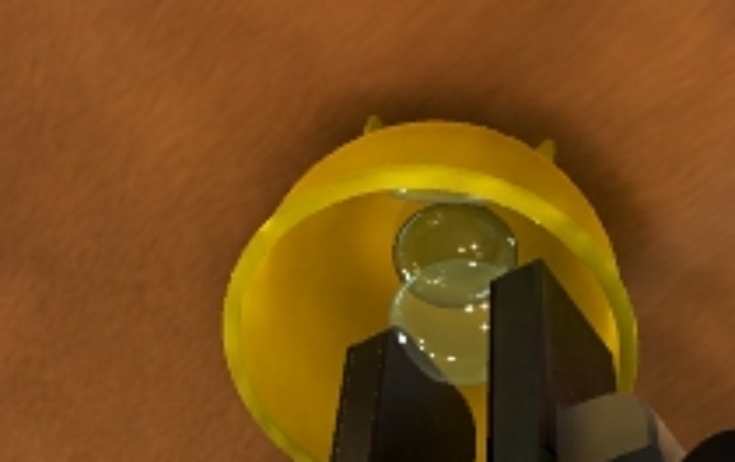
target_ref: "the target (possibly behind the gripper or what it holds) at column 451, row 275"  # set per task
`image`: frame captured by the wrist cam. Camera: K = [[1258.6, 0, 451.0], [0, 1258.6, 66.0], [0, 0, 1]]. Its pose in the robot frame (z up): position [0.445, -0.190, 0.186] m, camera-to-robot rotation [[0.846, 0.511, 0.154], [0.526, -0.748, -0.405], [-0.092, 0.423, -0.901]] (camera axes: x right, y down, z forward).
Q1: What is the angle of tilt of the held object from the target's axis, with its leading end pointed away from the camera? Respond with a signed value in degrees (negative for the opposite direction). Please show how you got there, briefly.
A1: If it were straight, the held object would be seen about 36° from end-on
It's seen about 39° from end-on
Its back end leans 39 - 36 = 3° further from the camera, so its leading end points nearer to the camera
Answer: -3
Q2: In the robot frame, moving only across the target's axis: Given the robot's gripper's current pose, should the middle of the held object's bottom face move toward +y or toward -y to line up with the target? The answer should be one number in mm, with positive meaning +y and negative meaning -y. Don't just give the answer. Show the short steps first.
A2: Move to the right ≈ -2.7 mm, along [0.91, 0.42, 0.00]
Move further from the camera ≈ 9.4 mm, along [0.42, -0.91, 0.00]
y: -2.7 × 0.42 + 9.4 × -0.91 = -9.7 mm
Answer: -9.7
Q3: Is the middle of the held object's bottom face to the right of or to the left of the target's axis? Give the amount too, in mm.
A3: 2.7 mm right
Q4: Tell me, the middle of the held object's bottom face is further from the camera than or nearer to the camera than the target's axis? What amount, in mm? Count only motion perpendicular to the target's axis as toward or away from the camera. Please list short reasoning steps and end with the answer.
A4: Leading end at (464, 310), target at (451, 275)
Gap along the axis ≈ 21.3 mm
Pushed straight on, it lands at (475, 228)
Its miss has a component of 50.0 px nearer to the camera
Scale that way ≈ 5.33 px/mm
Offset = 50.0 / 5.33 = 9.4 mm
Answer: 9.4 mm nearer
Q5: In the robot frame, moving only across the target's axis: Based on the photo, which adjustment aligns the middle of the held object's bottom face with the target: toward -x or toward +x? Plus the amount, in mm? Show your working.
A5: Move to the right ≈ -2.7 mm, along [0.91, 0.42, 0.00]
Move further from the camera ≈ 9.4 mm, along [0.42, -0.91, 0.00]
x: -2.7 × 0.91 + 9.4 × 0.42 = 1.5 mm
Answer: 1.5 mm +x
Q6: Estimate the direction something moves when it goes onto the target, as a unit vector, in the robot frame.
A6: [0.00, 0.00, -1.00]
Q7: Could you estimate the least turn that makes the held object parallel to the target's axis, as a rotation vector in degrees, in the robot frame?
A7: [-2, -2, 0]
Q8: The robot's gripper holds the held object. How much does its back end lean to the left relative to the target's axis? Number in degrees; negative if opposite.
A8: -1
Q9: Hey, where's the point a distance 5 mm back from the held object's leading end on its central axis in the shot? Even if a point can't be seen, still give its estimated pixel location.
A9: (461, 333)
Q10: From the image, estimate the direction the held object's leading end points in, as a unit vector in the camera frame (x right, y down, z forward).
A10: [0.08, -0.46, 0.88]
